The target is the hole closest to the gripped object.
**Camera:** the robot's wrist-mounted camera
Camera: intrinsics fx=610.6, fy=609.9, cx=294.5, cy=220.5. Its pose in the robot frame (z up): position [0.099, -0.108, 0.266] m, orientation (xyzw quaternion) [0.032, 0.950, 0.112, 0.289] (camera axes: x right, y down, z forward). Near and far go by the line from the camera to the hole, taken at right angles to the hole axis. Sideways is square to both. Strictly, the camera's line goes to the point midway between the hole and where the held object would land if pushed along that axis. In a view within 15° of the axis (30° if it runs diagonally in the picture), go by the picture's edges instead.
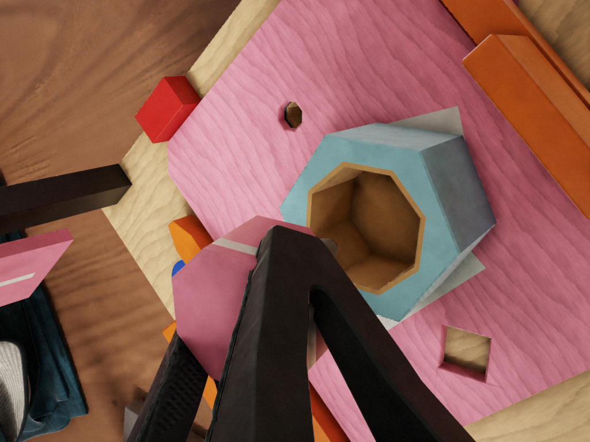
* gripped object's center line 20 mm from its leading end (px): (291, 278)
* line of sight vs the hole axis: 31°
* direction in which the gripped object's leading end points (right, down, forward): [0.51, -0.35, 0.78]
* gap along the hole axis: 14.7 mm
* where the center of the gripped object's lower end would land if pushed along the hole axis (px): (357, 231)
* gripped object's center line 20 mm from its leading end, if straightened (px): (288, 268)
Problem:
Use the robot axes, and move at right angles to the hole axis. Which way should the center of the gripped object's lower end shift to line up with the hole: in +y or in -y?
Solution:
-y
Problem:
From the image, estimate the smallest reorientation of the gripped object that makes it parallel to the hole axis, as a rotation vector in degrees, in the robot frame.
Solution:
[7, 1, 0]
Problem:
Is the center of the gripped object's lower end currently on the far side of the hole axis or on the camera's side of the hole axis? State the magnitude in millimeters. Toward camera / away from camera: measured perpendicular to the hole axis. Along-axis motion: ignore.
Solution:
1.5 mm to the far side
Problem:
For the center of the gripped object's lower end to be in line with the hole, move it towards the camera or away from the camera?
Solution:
towards
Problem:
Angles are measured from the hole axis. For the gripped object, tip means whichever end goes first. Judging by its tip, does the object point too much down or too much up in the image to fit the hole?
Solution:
up
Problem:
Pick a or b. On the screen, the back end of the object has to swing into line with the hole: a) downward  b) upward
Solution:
b
